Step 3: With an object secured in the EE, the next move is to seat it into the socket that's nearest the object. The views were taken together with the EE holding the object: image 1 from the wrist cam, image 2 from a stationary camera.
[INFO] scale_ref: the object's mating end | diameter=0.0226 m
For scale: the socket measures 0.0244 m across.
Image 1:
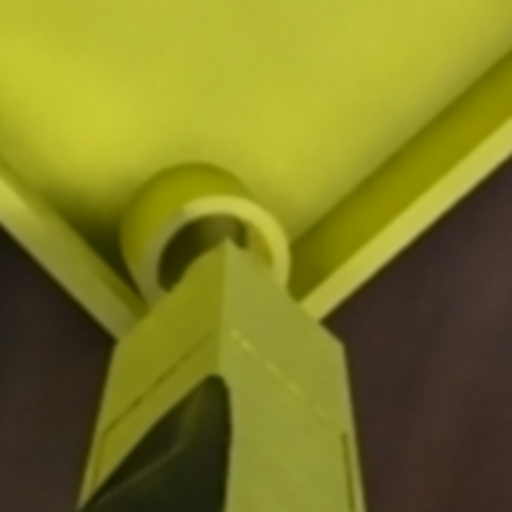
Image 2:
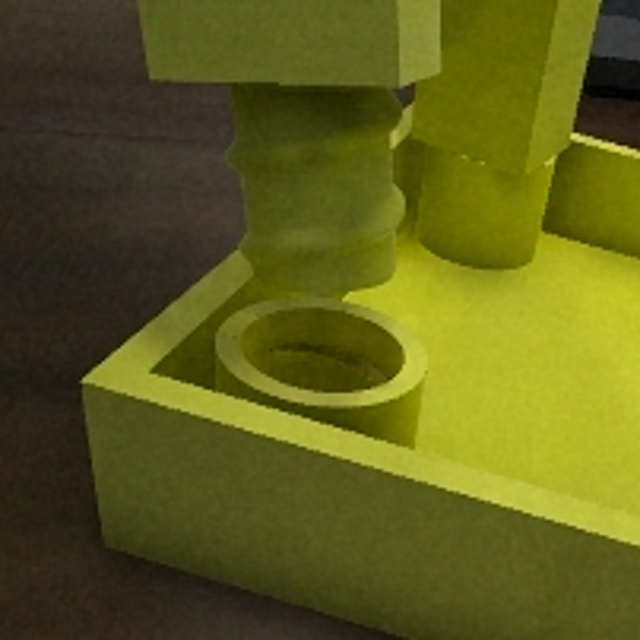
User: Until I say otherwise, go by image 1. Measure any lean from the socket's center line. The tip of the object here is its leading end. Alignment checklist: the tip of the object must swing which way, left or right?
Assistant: left
